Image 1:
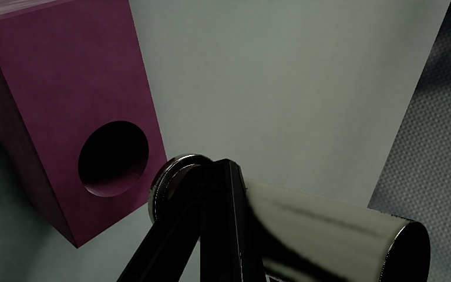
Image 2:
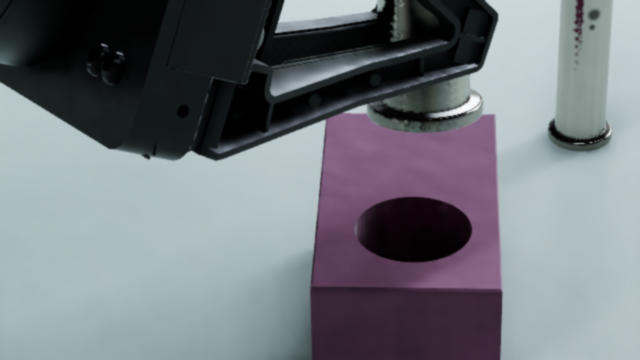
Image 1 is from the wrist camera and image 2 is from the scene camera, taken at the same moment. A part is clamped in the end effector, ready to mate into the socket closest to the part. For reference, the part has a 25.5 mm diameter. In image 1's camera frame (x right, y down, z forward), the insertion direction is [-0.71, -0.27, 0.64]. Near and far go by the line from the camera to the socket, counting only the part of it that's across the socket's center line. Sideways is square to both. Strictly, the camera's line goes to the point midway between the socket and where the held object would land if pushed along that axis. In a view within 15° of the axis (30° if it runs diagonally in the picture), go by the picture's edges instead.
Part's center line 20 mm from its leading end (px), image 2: [423, 26]
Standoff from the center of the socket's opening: 32.2 mm
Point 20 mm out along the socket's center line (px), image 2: [413, 154]
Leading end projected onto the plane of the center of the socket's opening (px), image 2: [424, 235]
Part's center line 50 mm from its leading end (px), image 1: [333, 251]
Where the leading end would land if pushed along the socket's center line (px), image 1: [123, 162]
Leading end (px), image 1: [185, 196]
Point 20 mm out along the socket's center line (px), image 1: [151, 179]
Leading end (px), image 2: [424, 113]
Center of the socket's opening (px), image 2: [413, 228]
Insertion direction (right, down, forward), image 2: [0.02, 0.84, 0.54]
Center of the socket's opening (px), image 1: [115, 159]

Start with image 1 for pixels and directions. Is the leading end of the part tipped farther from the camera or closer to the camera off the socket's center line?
Farther

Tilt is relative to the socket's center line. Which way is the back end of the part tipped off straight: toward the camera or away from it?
The back end is tipped toward the camera.

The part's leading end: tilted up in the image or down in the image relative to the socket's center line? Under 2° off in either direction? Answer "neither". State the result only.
Down
